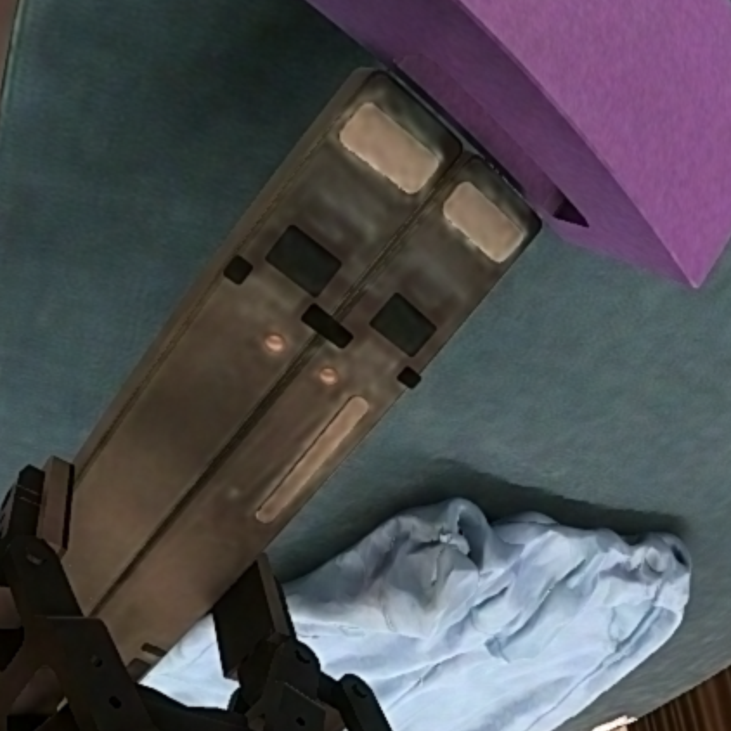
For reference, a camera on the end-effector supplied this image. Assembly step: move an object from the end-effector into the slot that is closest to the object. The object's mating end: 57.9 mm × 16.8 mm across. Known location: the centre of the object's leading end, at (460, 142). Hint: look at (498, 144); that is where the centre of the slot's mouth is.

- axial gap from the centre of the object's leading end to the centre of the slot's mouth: 3.3 mm
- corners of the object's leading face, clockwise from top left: (361, 62), (382, 65), (548, 222), (519, 206)
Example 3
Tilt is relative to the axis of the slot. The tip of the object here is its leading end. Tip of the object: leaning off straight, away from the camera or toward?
Toward
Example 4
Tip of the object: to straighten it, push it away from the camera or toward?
Away
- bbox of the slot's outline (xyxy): [389, 53, 594, 229]
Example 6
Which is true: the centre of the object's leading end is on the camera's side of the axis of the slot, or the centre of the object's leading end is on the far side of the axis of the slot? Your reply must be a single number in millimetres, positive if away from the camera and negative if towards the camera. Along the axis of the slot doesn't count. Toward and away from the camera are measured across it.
6.3
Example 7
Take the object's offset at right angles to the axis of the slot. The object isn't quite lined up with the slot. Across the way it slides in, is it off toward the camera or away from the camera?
away
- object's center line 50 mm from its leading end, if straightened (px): (335, 312)
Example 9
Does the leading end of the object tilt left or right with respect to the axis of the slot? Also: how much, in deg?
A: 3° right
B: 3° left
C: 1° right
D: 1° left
A
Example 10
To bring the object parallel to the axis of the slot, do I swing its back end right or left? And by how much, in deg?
right, 3°
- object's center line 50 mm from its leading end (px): (328, 303)
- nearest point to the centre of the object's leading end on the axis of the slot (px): (490, 154)
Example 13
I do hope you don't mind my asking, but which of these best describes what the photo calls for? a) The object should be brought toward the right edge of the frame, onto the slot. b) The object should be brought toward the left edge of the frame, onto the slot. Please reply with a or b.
a
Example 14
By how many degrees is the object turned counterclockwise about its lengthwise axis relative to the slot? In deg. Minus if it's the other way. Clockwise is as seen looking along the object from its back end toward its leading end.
0
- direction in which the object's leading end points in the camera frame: [0.60, -0.72, -0.35]
